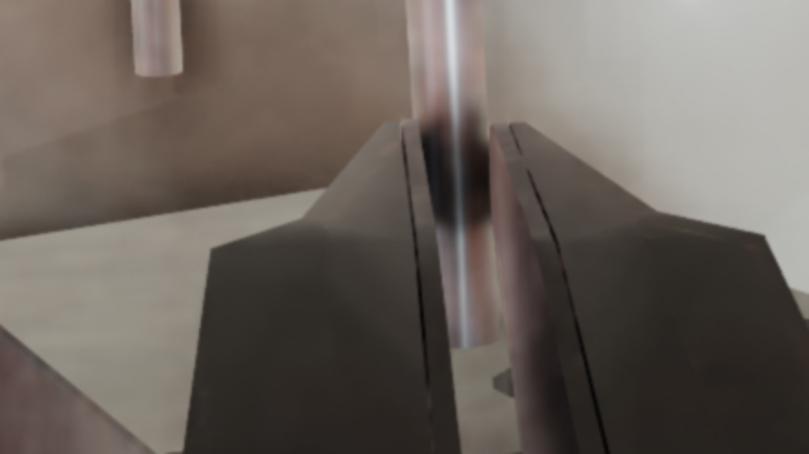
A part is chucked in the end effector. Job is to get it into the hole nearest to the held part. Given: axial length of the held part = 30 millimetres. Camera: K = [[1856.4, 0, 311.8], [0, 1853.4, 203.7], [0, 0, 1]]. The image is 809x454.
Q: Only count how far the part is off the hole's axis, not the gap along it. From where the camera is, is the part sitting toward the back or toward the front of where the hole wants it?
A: front
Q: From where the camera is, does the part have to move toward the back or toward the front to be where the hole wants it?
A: back
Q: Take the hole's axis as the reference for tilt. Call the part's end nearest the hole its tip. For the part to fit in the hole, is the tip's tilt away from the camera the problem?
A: No
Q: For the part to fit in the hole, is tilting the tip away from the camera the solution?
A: Yes
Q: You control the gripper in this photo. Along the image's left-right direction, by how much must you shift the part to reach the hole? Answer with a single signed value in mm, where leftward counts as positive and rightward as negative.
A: -7 mm
